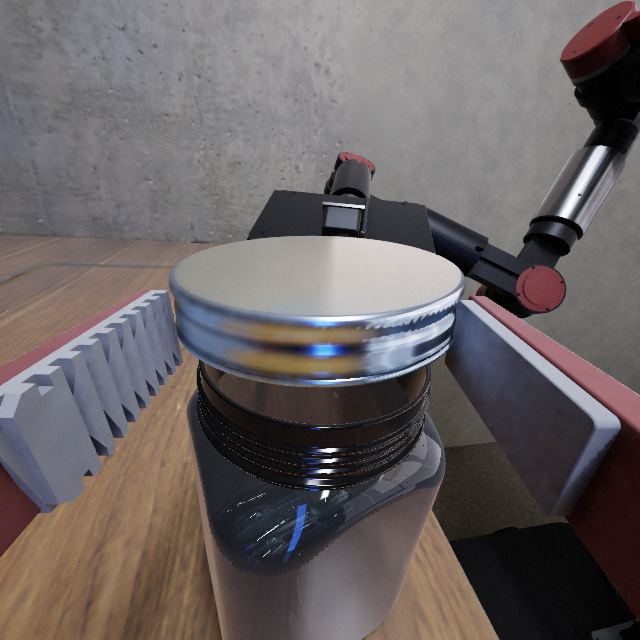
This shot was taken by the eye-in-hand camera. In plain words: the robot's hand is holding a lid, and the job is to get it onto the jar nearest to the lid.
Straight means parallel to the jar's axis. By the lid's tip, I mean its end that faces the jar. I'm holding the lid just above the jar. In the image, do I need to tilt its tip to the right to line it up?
No

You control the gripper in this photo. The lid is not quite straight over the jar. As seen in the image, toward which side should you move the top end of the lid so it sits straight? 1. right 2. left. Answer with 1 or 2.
1

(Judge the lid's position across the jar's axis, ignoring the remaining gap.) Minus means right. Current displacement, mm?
1 mm

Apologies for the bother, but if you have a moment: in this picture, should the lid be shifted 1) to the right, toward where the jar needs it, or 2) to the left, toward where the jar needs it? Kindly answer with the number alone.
1
